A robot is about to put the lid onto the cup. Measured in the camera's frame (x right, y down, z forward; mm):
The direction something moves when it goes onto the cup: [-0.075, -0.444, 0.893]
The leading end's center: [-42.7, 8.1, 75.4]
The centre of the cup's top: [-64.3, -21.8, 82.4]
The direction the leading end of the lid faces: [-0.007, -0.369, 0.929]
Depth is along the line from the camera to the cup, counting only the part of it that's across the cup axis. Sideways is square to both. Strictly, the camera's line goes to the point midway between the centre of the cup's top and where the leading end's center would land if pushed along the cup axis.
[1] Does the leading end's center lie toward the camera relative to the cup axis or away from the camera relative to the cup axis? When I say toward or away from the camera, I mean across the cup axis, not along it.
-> Toward
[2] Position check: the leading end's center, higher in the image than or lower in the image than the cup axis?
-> Lower
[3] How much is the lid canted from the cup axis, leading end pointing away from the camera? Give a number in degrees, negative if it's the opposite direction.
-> -1
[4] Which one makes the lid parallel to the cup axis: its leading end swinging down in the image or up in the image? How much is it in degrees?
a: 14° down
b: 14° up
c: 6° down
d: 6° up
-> d
